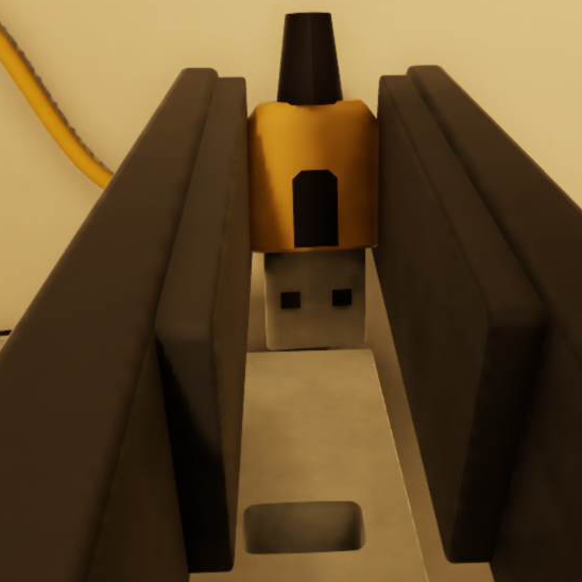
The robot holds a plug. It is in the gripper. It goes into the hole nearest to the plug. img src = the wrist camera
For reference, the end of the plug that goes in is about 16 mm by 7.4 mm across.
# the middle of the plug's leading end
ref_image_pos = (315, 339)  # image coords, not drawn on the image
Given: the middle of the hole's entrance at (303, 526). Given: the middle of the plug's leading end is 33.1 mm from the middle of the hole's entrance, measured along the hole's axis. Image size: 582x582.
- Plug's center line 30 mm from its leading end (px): (309, 95)
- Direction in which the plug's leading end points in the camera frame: [0.03, 0.99, 0.17]
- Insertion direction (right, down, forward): [0.02, 0.96, 0.28]
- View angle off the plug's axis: 65°
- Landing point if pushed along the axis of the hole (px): (317, 552)
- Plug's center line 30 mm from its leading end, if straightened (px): (312, 98)

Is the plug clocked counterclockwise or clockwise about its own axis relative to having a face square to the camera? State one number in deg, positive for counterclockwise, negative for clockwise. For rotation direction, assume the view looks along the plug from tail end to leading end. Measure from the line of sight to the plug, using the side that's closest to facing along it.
5

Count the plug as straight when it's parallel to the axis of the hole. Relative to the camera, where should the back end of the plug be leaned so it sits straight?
Toward the camera

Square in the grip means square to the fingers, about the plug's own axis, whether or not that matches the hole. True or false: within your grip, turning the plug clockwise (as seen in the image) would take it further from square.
False

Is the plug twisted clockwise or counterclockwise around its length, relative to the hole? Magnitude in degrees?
Counterclockwise, 3°

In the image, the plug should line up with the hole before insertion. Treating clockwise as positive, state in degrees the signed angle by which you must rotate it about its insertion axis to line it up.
+3°

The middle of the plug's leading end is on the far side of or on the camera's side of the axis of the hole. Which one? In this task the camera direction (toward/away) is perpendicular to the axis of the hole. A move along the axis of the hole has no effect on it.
Camera's side

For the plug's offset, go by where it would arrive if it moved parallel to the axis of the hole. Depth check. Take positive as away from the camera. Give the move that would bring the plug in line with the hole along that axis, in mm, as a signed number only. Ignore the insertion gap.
+4.4

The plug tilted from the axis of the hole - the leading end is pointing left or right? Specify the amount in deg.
Right, 1°

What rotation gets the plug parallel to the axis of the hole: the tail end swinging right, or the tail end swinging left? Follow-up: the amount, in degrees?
Right, 1°
